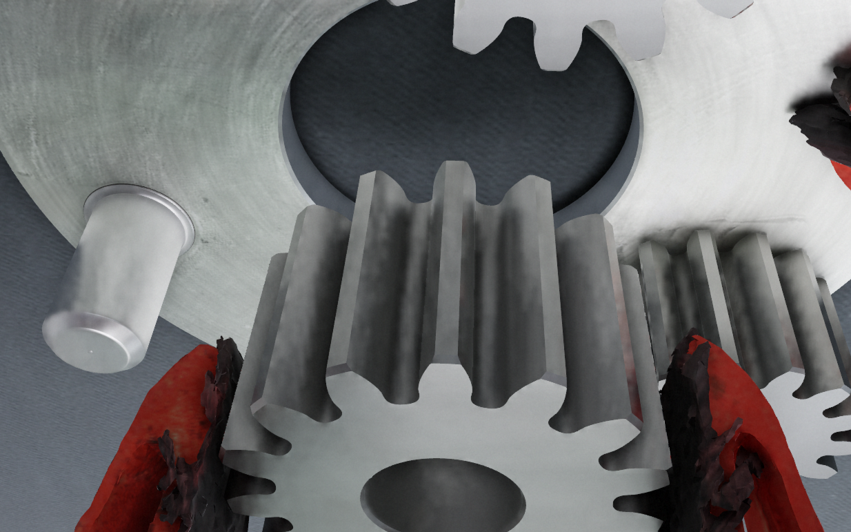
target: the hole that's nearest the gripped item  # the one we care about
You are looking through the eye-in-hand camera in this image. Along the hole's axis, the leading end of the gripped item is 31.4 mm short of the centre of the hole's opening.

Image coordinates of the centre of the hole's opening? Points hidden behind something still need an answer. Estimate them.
[458, 149]
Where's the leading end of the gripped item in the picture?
[451, 306]
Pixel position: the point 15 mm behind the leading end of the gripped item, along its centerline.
[446, 412]
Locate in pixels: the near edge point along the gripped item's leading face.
[458, 157]
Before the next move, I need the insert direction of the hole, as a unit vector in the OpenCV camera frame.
[0.06, -0.76, 0.65]
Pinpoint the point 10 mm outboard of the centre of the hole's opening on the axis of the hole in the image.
[455, 197]
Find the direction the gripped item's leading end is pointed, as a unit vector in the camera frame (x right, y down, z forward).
[0.06, -0.70, 0.71]
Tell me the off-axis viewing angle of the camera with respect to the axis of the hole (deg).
41°
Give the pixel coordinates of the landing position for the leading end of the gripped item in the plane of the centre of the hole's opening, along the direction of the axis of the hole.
[459, 131]
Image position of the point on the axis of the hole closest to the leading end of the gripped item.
[449, 323]
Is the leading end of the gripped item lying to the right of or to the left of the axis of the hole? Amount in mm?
right, 0.1 mm
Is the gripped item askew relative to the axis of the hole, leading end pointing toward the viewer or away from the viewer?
away
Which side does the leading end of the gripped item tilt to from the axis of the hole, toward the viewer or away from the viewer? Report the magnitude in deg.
away, 5°
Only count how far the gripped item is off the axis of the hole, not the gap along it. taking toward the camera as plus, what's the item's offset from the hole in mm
+3.3 mm
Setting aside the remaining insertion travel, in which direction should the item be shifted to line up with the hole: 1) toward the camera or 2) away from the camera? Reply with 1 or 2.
2
